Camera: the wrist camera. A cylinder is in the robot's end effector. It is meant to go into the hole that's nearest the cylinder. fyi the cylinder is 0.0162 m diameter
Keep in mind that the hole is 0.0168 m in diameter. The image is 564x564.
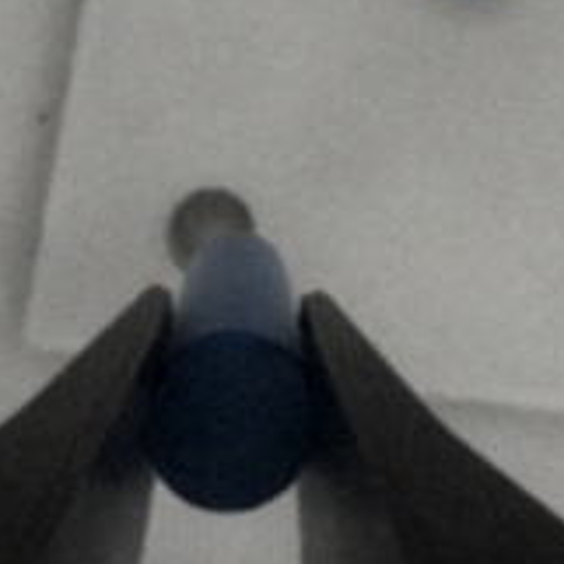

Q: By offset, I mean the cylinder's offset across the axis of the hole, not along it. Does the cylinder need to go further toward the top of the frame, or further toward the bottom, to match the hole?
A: Further toward the top
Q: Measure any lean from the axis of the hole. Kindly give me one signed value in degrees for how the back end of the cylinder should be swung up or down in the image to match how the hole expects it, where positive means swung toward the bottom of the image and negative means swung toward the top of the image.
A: -4°
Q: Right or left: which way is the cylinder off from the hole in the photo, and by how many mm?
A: Right, 5 mm
